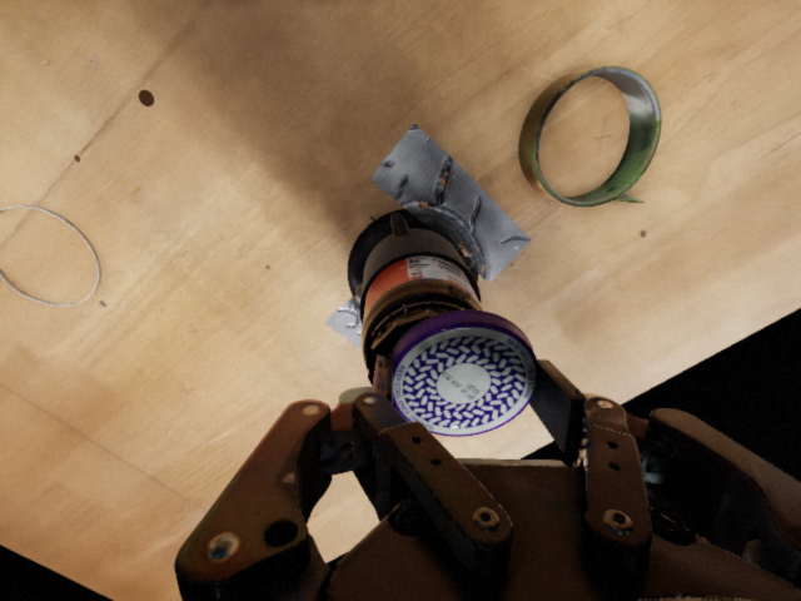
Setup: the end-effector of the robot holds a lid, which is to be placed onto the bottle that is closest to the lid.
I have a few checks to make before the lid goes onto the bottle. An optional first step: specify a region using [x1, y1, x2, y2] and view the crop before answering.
[300, 190, 590, 480]
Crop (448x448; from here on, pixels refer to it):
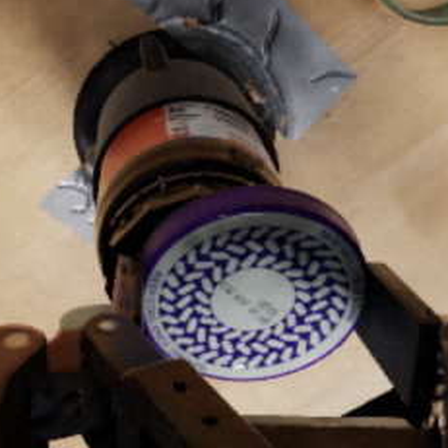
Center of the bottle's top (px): [202, 282]
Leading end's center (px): [248, 280]
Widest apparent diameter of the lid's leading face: 228 px
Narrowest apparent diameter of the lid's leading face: 174 px
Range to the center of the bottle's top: 17.6 cm
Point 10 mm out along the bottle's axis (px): [206, 303]
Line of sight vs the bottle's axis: 36°
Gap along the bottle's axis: 4.7 mm
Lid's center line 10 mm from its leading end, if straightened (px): [254, 301]
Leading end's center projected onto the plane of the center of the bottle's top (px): [245, 271]
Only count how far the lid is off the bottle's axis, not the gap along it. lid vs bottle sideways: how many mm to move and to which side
13.4 mm, left
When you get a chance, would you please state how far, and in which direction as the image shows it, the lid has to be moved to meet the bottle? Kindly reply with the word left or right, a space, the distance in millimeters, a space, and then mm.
left 13.4 mm
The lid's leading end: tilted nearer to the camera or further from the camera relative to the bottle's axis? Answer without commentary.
Nearer
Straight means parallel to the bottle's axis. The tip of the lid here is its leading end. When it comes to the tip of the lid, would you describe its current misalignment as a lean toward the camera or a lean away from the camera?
Toward
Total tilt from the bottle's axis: 5°
